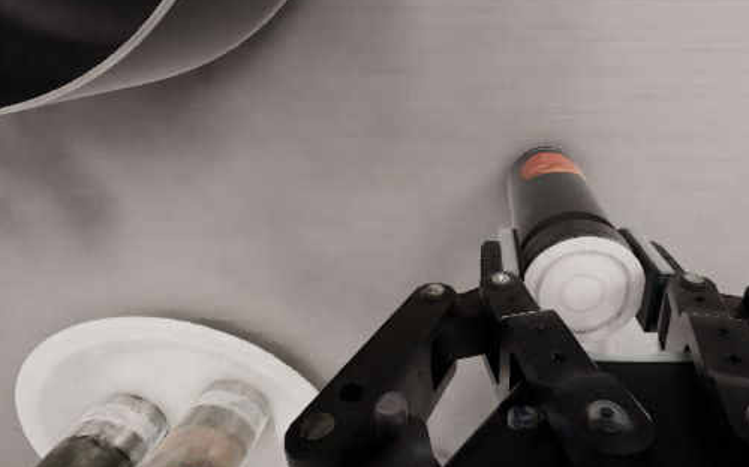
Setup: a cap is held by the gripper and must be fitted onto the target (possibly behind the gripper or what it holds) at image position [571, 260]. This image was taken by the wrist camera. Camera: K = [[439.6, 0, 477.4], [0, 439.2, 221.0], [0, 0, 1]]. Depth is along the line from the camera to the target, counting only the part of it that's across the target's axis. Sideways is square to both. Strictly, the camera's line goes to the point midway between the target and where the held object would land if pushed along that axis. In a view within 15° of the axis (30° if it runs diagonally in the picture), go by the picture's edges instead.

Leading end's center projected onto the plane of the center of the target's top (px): [567, 252]
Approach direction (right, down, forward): [0.01, -0.43, 0.91]
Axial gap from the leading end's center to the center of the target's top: 0.0139 m
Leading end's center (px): [574, 272]
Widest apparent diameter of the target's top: 108 px
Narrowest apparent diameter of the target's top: 91 px

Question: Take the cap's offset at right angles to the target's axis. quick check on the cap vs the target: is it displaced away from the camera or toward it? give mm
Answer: toward the camera, 3.6 mm

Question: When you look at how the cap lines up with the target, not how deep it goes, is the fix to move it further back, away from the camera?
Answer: Yes
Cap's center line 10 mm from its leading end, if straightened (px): [579, 288]
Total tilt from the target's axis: 1.0°
